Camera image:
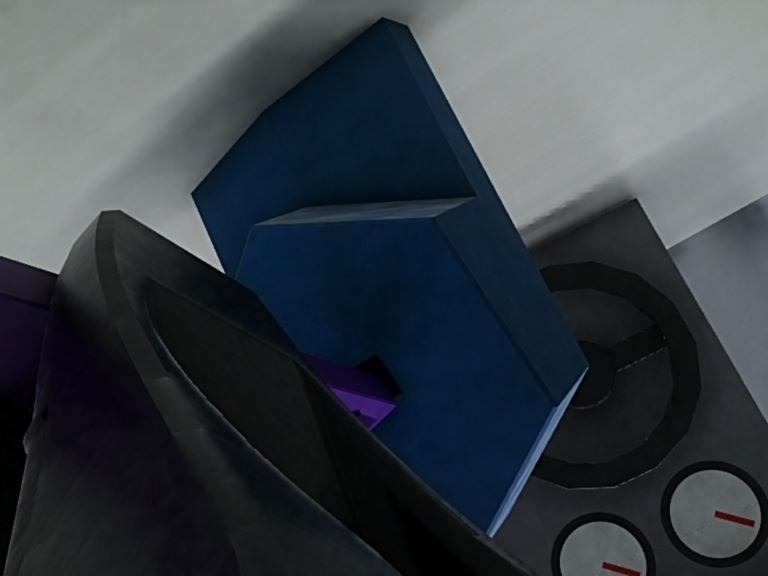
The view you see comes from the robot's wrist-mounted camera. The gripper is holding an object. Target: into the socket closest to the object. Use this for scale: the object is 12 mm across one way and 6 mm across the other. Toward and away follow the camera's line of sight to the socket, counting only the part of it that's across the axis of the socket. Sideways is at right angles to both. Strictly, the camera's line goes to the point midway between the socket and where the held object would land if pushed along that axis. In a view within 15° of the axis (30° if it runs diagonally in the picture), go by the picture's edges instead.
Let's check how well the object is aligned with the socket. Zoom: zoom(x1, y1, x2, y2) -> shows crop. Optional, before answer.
zoom(270, 330, 480, 540)
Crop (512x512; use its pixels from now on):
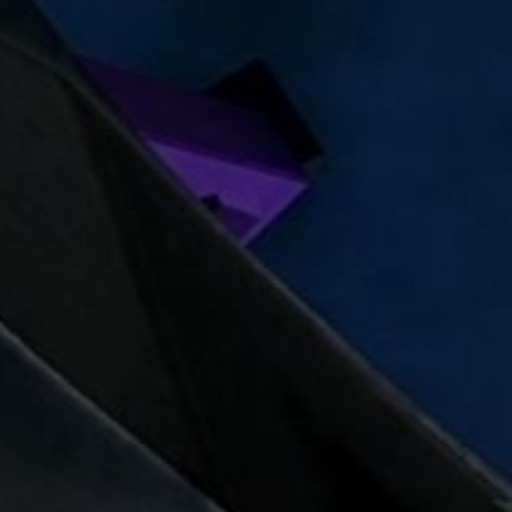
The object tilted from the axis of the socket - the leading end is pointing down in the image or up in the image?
Down
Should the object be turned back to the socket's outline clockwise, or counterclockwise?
clockwise
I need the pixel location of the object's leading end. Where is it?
(221, 209)
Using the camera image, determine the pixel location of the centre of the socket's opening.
(218, 158)
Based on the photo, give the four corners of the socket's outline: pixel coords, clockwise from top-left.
(110, 152), (260, 55), (332, 166), (178, 256)
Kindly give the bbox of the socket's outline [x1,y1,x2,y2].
[110, 55, 332, 256]
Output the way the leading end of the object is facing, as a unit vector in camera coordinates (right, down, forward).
[0.50, 0.25, 0.83]
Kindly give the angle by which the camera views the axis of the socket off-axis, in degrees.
37
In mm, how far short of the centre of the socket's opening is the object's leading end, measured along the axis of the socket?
4 mm
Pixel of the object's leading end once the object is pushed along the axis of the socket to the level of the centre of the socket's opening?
(248, 188)
